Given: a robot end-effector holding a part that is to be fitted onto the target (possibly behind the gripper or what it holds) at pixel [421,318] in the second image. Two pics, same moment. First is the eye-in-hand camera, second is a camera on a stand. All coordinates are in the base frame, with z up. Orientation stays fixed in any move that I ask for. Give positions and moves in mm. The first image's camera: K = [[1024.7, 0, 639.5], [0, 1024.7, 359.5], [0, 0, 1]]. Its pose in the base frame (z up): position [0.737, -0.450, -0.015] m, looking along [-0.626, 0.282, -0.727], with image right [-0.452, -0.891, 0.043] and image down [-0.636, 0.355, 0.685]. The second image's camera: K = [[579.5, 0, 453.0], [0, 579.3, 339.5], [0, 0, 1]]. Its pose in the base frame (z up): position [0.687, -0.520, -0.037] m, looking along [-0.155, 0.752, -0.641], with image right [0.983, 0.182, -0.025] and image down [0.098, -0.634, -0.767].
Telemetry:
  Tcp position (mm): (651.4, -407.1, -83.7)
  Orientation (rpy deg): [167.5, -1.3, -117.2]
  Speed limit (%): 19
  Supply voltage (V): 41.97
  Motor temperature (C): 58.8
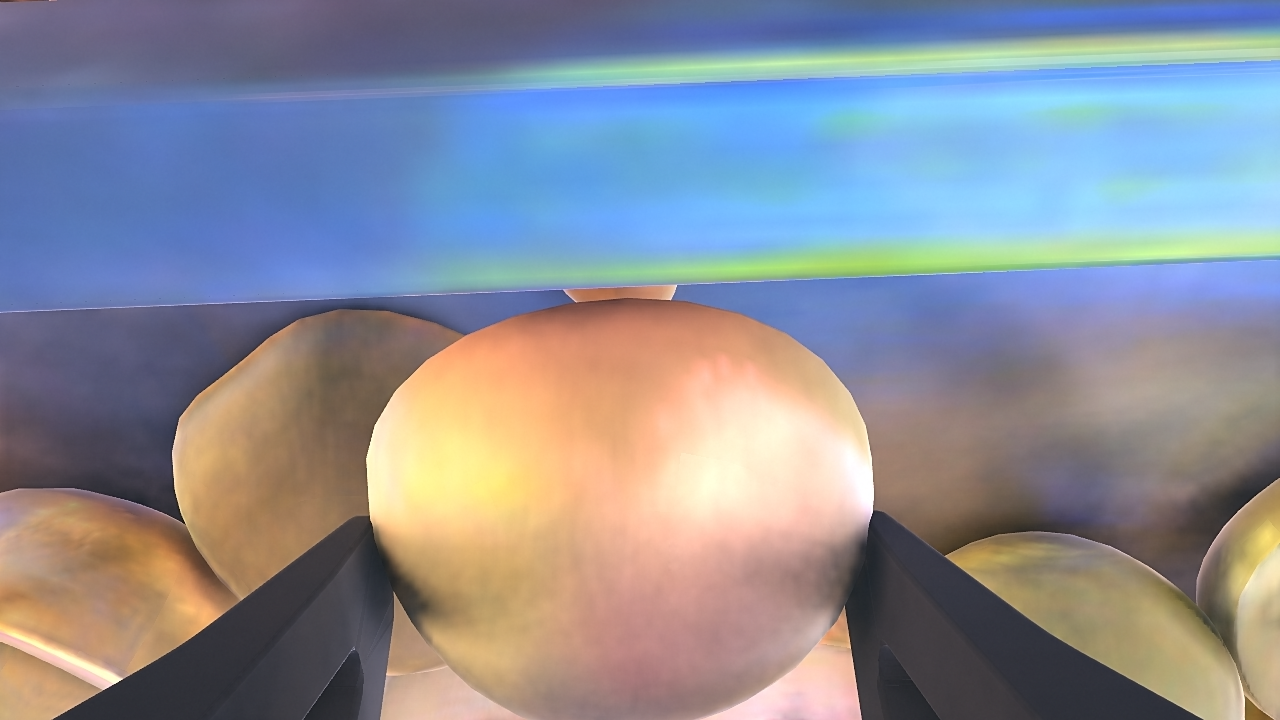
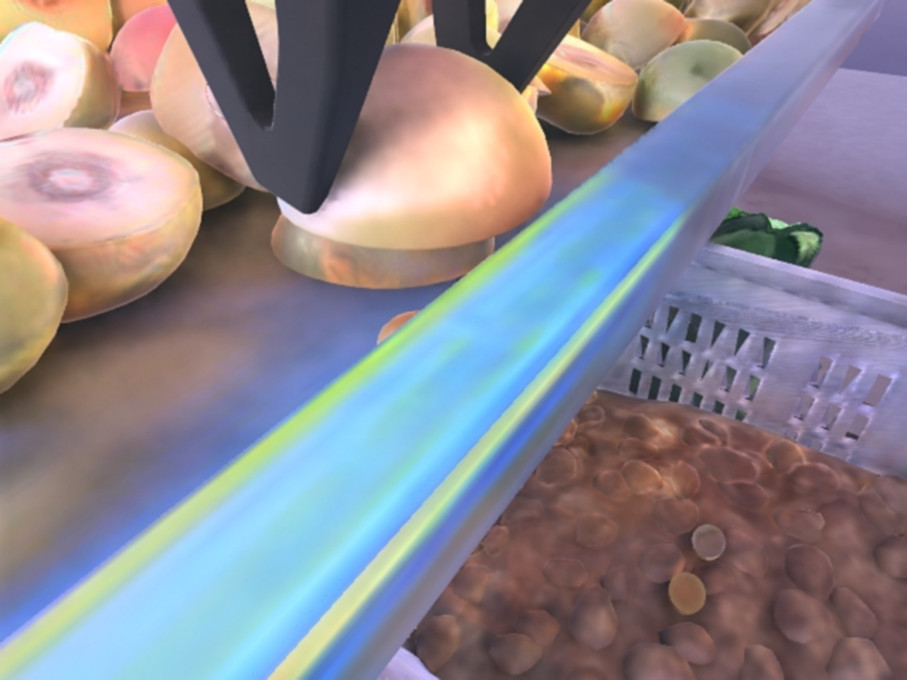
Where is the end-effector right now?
(651.4, -407.1, -83.7)
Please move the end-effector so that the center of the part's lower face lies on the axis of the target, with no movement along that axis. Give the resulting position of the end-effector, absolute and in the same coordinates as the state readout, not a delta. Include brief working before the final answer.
Now at (651.4, -407.1, -83.7)
Move by (-1.2, 0.9, 0.0)
x: 651.4 - 1.2 = 650.2
y: -407.1 + 0.9 = -406.2
z: -83.7 + 0.0 = -83.7
=> (650.2, -406.2, -83.7)
